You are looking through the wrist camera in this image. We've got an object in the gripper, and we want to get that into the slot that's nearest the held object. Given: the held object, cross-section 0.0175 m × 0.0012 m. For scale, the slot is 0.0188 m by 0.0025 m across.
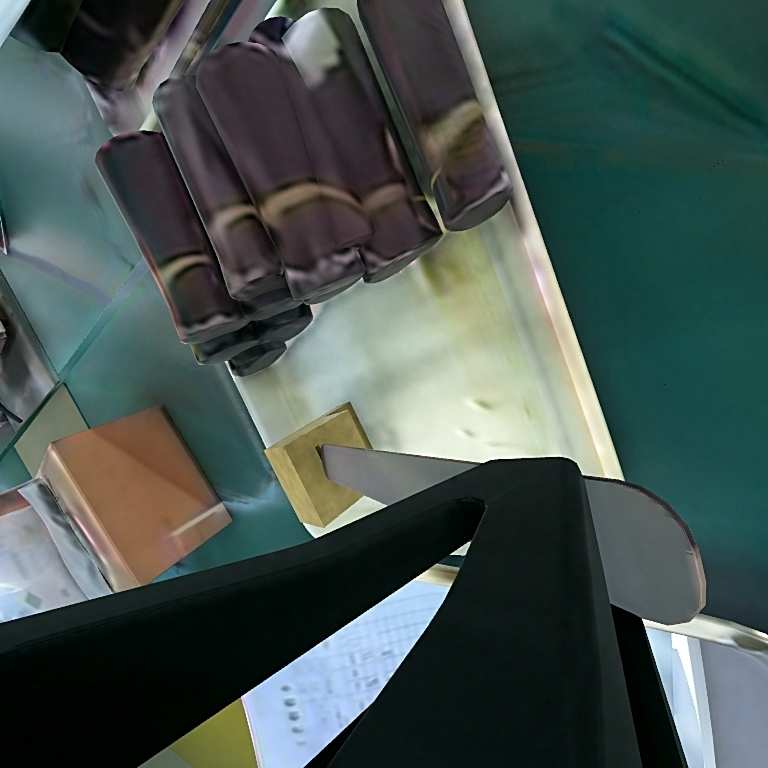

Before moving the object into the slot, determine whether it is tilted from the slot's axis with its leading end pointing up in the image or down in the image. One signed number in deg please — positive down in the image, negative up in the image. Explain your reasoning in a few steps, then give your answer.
Leading end at [322, 460]
50 mm back along its center line: [360, 471]
If it were straight, that would be at [380, 455]
The difference has a component of 13.8 px down in the image
At about 2.71 px/mm, that's 13.8 / 2.71 = 5.1 mm
Its back end leans asin(5.1 / 50) = 6° that way, so its leading end points up in the image
=> -6
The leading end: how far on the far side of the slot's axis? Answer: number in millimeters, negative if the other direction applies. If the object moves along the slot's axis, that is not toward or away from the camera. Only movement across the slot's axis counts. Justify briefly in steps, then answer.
Leading end at [322, 460], slot at [324, 461]
Gap along the axis ≈ 8.3 mm
Pushed straight in, it lands at [315, 461]
Its miss has a component of 8.9 px toward the camera
Scale that way ≈ 1.74 px/mm
Offset = 8.9 / 1.74 = 5.1 mm
=> -5.1
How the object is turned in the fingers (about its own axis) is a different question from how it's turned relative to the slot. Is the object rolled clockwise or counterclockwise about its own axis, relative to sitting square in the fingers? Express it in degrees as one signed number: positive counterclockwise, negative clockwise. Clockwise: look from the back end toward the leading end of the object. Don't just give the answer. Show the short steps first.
Across its leading end, its midline runs from [320, 449] to [324, 472]
Square in the fingers, that would run from [317, 450] to [328, 470]
So it's rolled about 18° clockwise
=> -18
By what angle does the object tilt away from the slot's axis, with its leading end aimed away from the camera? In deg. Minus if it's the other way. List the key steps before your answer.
Leading end at [322, 460]
50 mm back along its center line: [360, 471]
If it were straight, that would be at [380, 455]
The difference has a component of 19.6 px toward the camera
At about 2.19 px/mm, that's 19.6 / 2.19 = 8.9 mm
Its back end leans asin(8.9 / 50) = 10° that way, so its leading end points away from the camera
=> 10
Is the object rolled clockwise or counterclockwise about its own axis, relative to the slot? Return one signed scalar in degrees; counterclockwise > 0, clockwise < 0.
-17
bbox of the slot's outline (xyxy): [314, 444, 334, 478]
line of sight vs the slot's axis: 26°
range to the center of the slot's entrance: 18.5 cm
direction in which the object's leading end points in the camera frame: [-0.44, 0.12, 0.89]
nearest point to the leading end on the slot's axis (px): [332, 461]
